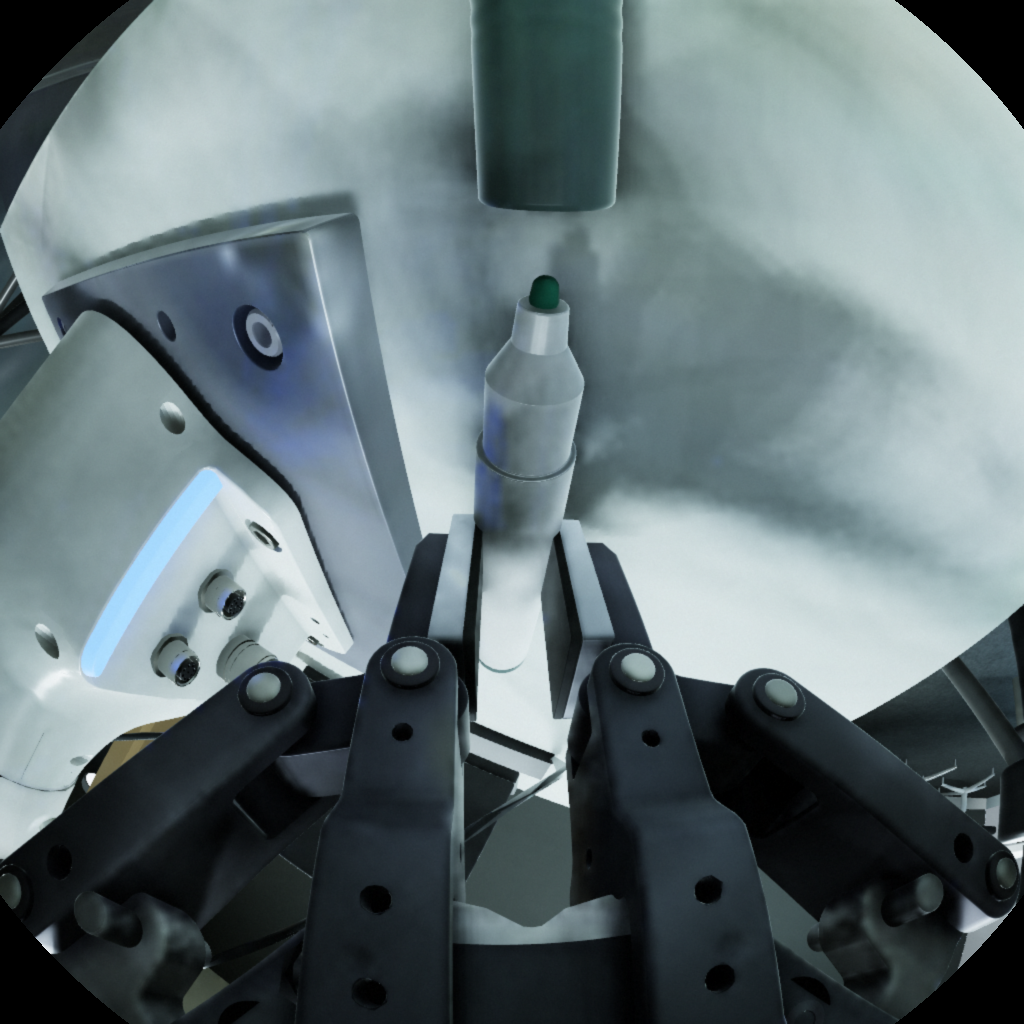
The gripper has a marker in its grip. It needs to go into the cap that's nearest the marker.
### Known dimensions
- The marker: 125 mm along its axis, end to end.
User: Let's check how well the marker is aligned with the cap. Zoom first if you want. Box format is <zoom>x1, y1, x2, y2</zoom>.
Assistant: <zoom>320, 100, 690, 470</zoom>
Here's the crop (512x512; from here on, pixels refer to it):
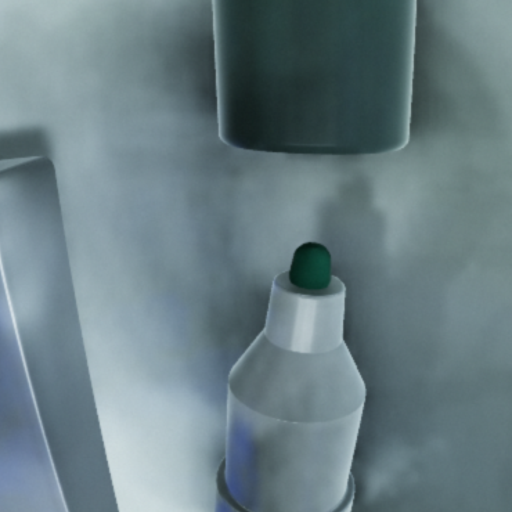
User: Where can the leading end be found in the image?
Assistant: (314, 244)
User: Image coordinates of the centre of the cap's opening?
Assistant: (313, 138)
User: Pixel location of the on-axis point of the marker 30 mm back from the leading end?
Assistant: (285, 477)
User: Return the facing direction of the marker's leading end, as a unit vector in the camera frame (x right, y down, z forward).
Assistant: [0.07, -0.63, -0.77]
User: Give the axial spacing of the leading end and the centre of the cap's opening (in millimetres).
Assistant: 10 mm
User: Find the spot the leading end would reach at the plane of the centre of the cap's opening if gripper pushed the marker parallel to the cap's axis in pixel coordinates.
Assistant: (315, 143)
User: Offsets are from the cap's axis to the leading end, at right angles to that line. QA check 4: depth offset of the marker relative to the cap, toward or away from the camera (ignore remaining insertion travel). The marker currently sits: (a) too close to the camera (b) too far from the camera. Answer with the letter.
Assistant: a
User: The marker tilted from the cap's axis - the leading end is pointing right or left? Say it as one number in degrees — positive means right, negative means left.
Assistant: 5
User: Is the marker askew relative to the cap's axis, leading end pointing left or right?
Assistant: Right
